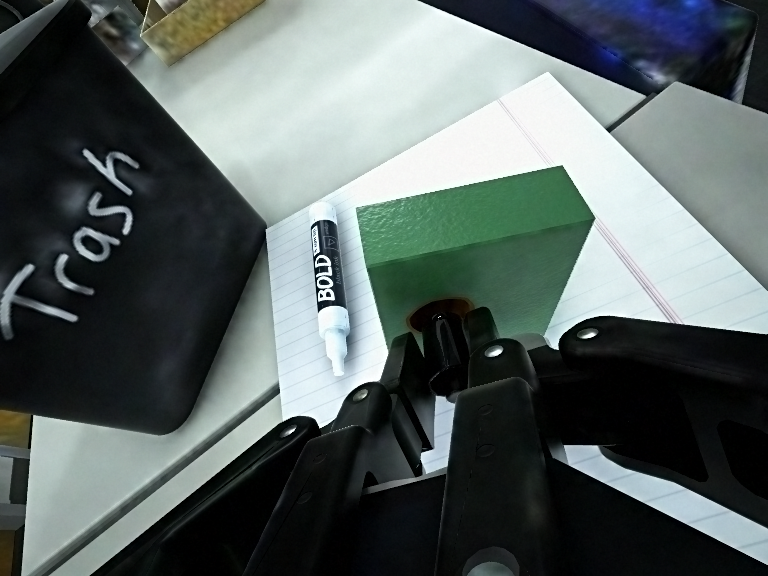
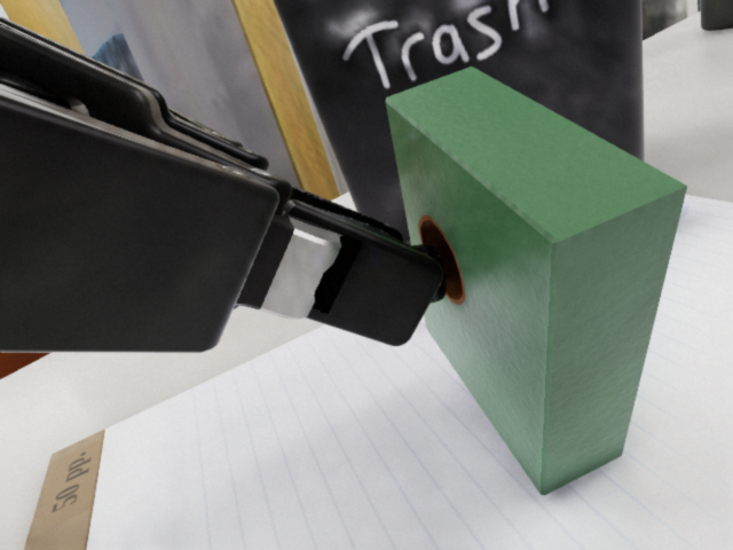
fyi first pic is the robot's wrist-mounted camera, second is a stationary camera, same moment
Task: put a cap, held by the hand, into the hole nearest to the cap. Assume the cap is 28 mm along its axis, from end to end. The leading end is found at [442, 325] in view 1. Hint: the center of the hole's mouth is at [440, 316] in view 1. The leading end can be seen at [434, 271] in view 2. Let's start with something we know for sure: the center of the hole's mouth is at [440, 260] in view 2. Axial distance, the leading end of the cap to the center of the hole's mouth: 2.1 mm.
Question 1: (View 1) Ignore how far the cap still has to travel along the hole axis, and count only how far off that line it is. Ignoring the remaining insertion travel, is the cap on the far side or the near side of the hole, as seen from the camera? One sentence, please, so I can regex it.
It is on the far side.
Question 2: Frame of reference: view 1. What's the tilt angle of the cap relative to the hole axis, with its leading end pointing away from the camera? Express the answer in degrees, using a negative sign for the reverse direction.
+10
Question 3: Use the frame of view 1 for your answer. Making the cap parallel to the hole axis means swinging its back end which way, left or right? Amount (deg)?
1 degree right
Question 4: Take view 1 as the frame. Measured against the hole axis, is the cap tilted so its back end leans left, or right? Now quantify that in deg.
1 degree left
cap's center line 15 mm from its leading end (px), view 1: [451, 361]
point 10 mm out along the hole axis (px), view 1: [447, 342]
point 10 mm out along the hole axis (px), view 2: [404, 275]
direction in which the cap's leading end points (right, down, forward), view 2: [0.95, -0.22, 0.23]
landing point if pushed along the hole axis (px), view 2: [441, 268]
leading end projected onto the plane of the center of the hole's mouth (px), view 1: [441, 320]
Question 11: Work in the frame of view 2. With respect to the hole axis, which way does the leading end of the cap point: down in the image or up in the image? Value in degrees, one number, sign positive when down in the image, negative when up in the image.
+9
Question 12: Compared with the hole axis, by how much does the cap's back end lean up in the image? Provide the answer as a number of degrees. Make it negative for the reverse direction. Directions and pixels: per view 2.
+9
